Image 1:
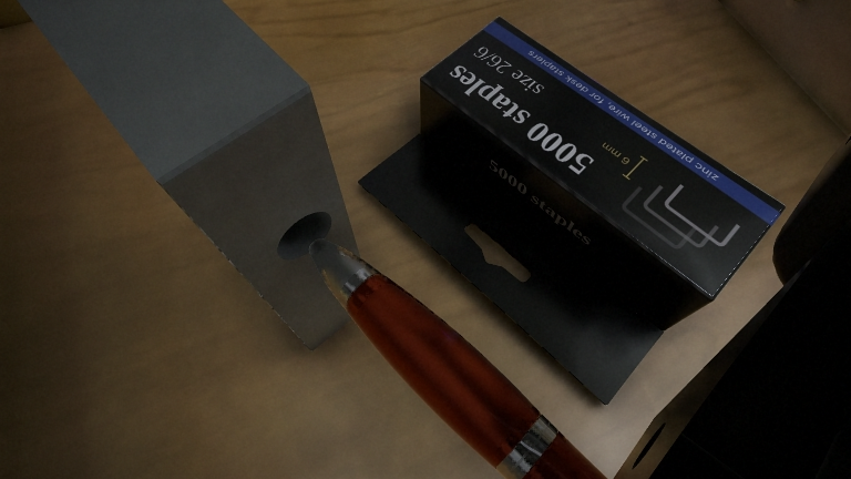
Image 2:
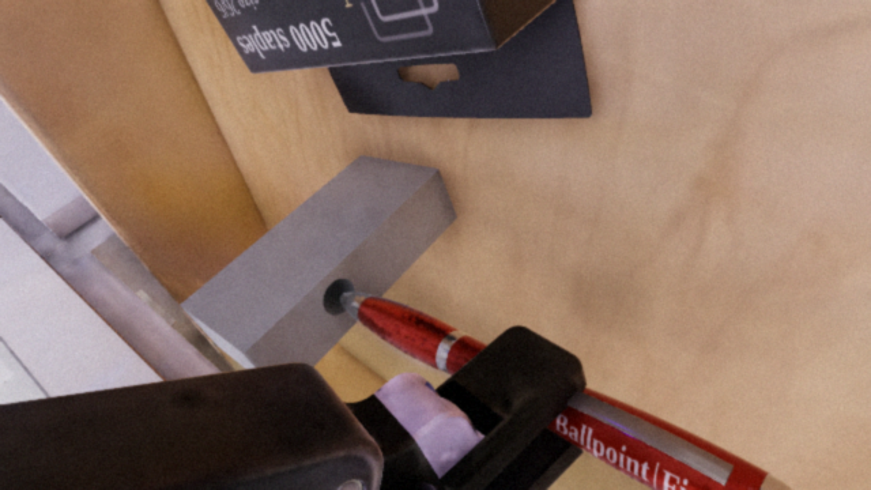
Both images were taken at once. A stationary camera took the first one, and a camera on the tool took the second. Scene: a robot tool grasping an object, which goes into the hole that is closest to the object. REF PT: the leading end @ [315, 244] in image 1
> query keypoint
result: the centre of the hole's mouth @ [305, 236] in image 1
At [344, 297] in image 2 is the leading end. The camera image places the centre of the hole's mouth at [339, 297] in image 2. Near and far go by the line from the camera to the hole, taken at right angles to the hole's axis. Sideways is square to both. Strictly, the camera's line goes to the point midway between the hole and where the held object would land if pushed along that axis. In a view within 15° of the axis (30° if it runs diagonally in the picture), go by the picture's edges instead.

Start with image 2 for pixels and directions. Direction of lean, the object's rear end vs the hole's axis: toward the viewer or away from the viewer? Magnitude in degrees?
Toward, 5 degrees

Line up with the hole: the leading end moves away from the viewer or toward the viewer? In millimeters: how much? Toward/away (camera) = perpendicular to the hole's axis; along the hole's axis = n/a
Away, 0.2 mm
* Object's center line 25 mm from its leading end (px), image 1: [401, 327]
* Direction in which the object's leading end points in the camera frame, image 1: [-0.72, -0.61, 0.34]
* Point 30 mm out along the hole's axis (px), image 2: [397, 325]
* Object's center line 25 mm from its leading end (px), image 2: [388, 319]
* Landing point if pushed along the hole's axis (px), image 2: [339, 295]
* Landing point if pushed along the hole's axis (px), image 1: [307, 235]

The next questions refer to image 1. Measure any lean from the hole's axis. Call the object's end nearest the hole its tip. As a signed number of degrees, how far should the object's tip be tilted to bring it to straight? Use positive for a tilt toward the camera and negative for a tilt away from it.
+2°

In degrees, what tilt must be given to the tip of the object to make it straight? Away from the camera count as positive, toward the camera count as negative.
-2°
